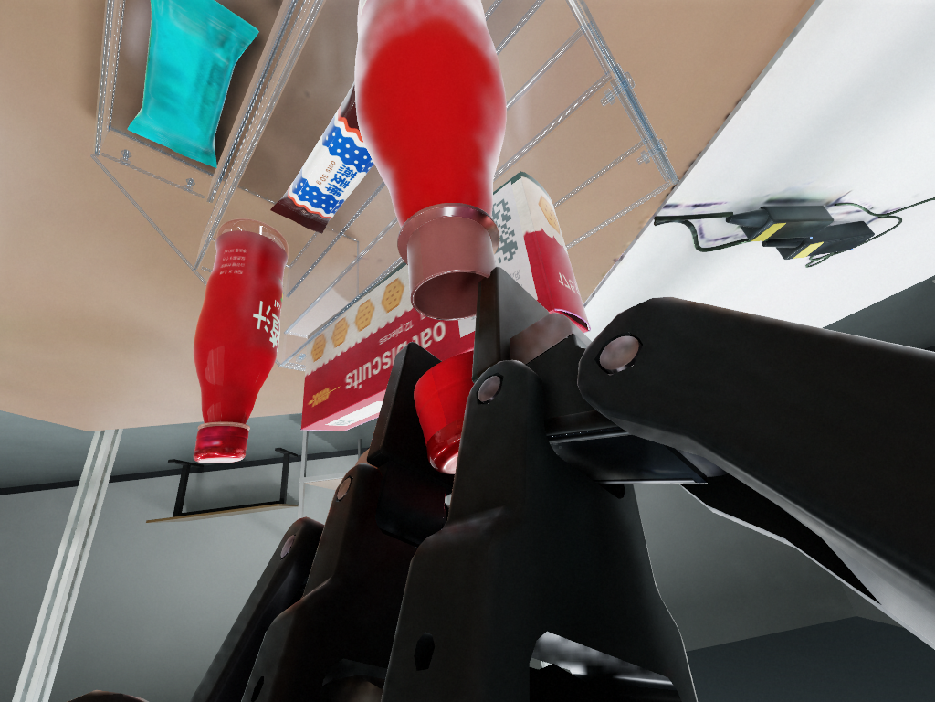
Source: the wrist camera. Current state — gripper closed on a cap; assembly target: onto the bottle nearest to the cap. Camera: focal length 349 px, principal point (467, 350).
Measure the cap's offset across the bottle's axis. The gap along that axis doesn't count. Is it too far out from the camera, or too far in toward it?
Too far out from the camera, 4.1 mm.

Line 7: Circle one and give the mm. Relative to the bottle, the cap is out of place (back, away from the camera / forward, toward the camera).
Back, away from the camera, 4.1 mm

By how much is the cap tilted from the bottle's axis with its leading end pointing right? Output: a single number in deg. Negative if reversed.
-10

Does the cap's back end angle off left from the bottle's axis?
No

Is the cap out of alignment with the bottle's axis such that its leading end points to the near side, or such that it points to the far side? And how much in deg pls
Far side, 7°

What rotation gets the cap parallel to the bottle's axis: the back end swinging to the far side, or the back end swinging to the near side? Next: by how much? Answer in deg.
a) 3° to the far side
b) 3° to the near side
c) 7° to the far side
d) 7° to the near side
c
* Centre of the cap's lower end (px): (468, 380)
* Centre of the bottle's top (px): (455, 298)
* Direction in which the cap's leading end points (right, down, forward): [-0.28, -0.82, 0.50]
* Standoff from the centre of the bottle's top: 0.0214 m
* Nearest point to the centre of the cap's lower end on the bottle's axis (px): (465, 374)
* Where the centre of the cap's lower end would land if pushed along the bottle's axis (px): (459, 306)
